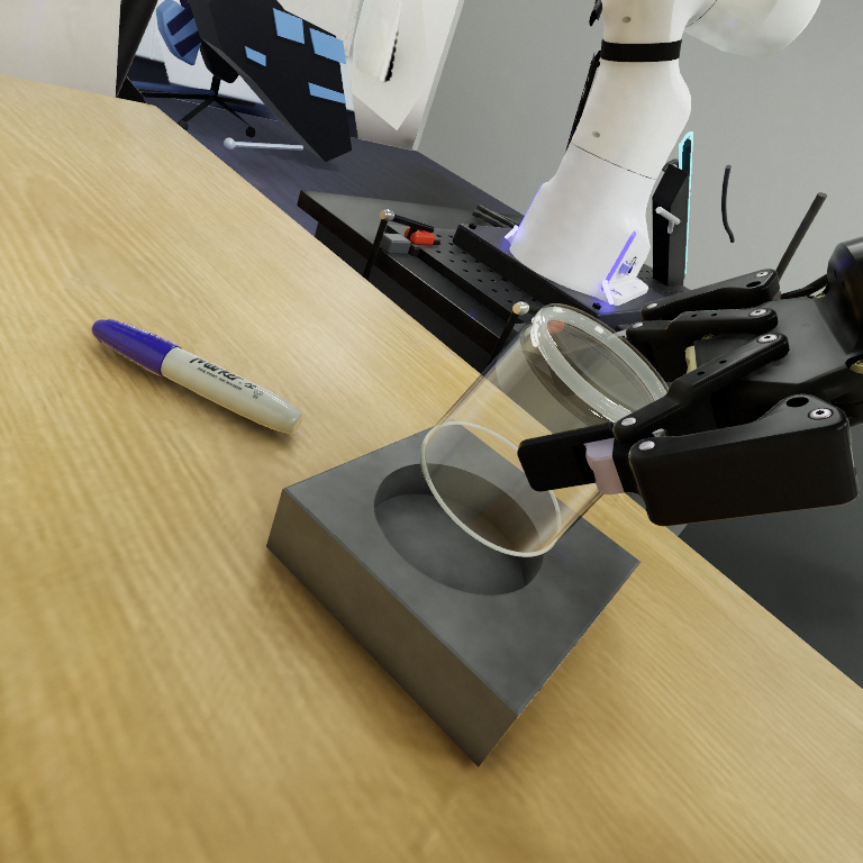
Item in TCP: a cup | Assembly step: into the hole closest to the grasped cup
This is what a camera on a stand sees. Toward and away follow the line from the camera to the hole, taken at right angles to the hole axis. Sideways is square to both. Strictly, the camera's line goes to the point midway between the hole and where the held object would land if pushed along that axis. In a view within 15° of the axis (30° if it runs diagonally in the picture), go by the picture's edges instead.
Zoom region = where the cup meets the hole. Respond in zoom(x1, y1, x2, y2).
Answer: zoom(250, 250, 680, 680)
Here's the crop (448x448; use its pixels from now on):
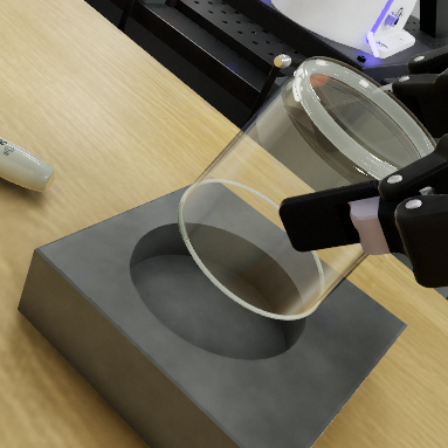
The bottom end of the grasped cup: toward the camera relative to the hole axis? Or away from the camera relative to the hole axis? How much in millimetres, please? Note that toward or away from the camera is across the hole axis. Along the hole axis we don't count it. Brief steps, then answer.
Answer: Lower end at [251, 247], hole at [219, 284]
Gap along the axis ≈ 14.1 mm
Pushed straight in, it lands at [240, 268]
Its miss has a component of 24.3 px away from the camera
Scale that way ≈ 1.28 px/mm
Offset = 24.3 / 1.28 = 19.0 mm
Final answer: Away, 19.0 mm
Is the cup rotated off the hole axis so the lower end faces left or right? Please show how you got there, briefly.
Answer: Lower end at [251, 247]
50 mm back along its center line: [317, 177]
If it were straight, that would be at [296, 162]
The difference has a component of 24.9 px right
At about 2.35 px/mm, that's 24.9 / 2.35 = 10.6 mm
Its top leans asin(10.6 / 50) = 12° that way, so its lower end points left
Final answer: Left
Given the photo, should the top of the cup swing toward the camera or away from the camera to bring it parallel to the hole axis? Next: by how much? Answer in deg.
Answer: Away, 2°
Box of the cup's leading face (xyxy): [176, 181, 322, 321]
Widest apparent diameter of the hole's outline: 188 px
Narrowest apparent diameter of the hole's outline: 117 px
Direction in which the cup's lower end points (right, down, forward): [-0.50, 0.65, 0.57]
